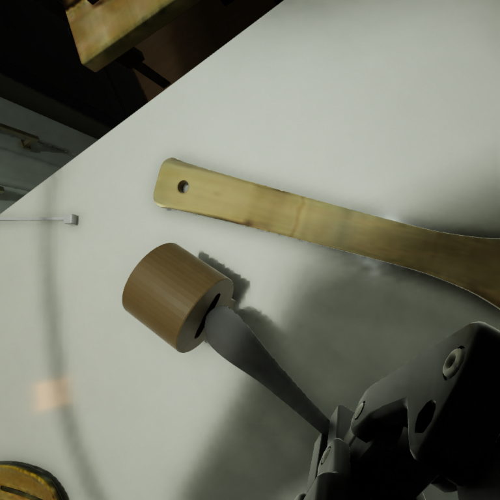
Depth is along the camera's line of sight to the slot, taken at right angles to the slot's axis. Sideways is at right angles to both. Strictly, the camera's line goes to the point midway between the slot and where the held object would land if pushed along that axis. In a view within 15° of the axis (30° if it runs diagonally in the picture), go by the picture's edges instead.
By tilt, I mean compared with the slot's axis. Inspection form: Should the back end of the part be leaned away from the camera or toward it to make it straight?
The back end should be leaned 17.3° away from the camera.
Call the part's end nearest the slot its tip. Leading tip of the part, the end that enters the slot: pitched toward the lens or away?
Away
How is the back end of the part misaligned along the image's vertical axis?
Tilted down
